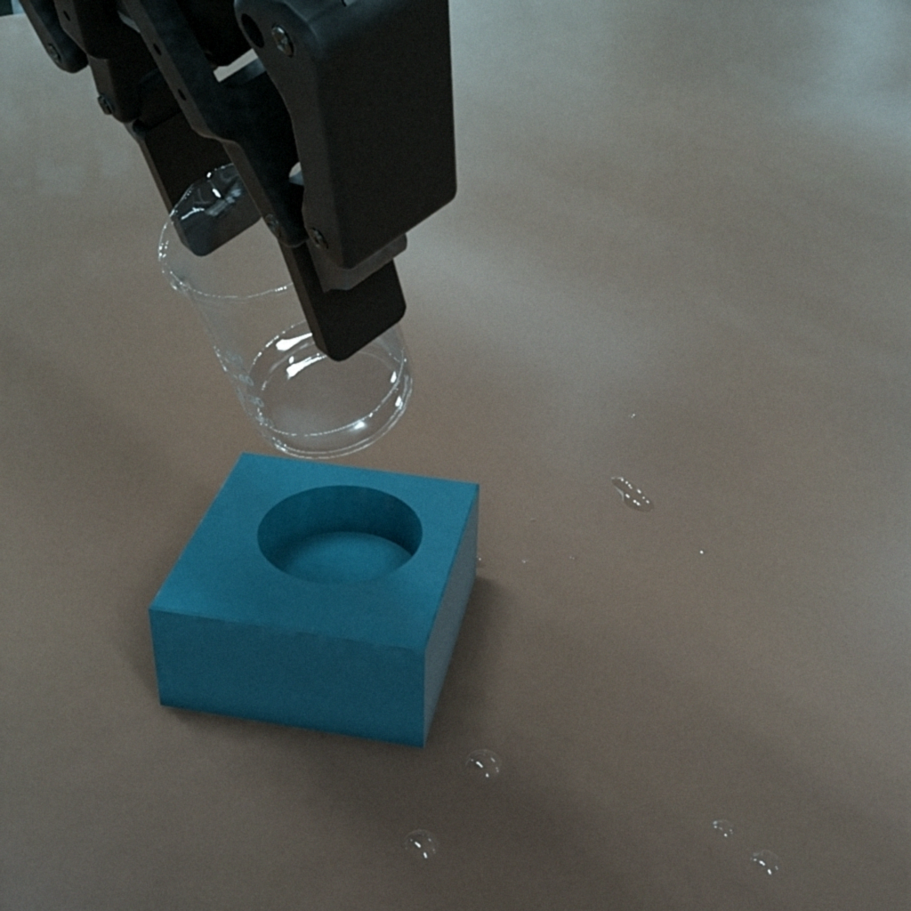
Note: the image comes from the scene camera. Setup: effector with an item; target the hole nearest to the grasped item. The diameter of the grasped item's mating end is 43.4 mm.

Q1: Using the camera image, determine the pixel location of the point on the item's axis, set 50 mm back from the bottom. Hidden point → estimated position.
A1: [275, 257]
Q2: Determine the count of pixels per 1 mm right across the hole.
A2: 3.7
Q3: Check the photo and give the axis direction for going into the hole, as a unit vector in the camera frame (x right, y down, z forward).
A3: [-0.02, 0.83, 0.55]
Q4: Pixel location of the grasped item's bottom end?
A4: [336, 401]
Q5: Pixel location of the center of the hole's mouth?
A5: [340, 532]
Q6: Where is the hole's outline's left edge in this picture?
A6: [256, 534]
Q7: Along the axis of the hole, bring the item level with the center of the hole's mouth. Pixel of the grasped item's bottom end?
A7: [340, 532]
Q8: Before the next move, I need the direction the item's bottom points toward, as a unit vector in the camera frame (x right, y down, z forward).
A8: [0.21, 0.62, 0.75]
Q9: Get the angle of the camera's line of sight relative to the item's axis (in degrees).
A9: 45°
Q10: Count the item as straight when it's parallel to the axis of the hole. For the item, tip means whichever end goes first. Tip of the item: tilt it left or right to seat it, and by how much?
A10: Left by 15°
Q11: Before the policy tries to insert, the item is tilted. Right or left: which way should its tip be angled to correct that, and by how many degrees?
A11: Left, 15 degrees
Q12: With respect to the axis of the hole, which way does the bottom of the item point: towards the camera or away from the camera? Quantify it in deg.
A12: Away, 16°
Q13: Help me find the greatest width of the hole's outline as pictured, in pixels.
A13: 166 px
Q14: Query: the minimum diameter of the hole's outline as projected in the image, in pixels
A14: 98 px
